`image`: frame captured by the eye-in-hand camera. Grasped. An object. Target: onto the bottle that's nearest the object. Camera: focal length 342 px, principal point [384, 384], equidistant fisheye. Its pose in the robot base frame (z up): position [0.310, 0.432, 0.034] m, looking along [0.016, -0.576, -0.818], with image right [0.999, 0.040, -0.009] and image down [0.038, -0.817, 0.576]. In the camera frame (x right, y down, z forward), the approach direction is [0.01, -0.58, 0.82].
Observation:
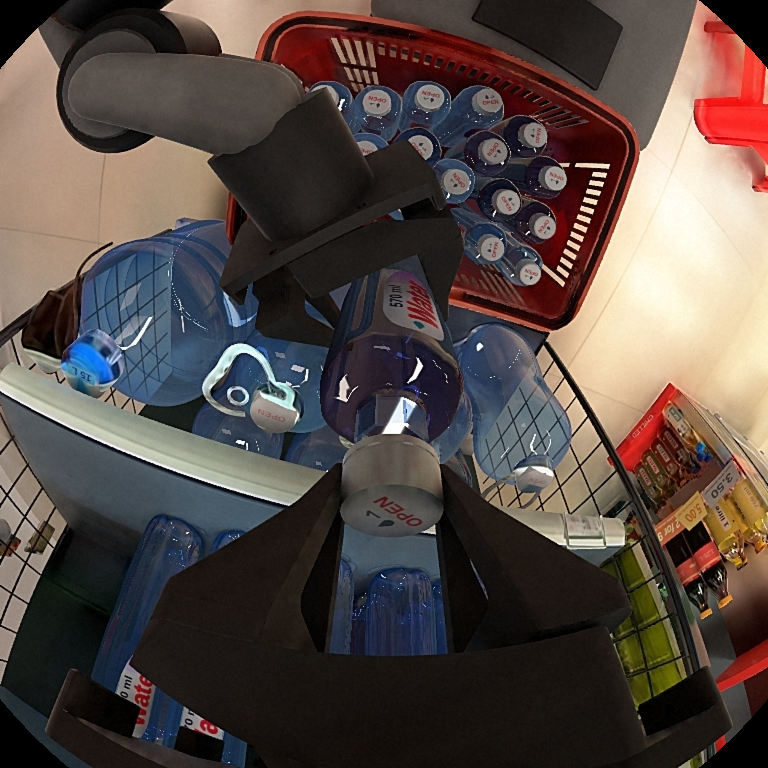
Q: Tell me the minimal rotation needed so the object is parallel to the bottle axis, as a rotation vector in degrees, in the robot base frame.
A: [-2, 0, 0]
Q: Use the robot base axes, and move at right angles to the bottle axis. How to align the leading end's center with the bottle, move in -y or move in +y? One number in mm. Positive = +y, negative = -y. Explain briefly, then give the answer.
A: Move right ≈ 0.2 mm, along [1.00, 0.06, 0.00]
Move away from the camera ≈ -2.0 mm, along [0.06, -1.00, 0.00]
y: 0.2 × 0.06 + -2.0 × -1.0 = 2.0 mm
=> 2.0
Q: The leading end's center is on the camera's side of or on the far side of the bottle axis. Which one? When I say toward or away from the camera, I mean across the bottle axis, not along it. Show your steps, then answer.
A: Leading end at [391, 466], bottle at [391, 450]
Gap along the axis ≈ 5.4 mm
Pushed straight on, it lands at [391, 454]
Its miss has a component of 4.0 px away from the camera
Scale that way ≈ 1.99 px/mm
Offset = 4.0 / 1.99 = 2.0 mm
=> far side
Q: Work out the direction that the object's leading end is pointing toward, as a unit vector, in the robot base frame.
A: [-0.01, 0.03, -1.00]
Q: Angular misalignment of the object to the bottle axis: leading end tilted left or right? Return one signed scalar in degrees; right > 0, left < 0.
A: 0
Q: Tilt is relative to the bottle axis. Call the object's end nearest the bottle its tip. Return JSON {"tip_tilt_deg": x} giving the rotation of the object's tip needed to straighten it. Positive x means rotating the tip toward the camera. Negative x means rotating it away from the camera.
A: {"tip_tilt_deg": -2}
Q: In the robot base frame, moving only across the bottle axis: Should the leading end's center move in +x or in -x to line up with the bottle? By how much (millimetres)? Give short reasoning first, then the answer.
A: Move right ≈ 0.2 mm, along [1.00, 0.06, 0.00]
Move away from the camera ≈ -2.0 mm, along [0.06, -1.00, 0.00]
x: 0.2 × 1.0 + -2.0 × 0.06 = 0.1 mm
=> +x, 0.1 mm
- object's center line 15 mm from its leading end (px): [391, 503]
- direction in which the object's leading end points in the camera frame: [0.00, -0.60, 0.80]
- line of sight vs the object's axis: 50 deg
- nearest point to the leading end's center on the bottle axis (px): [391, 462]
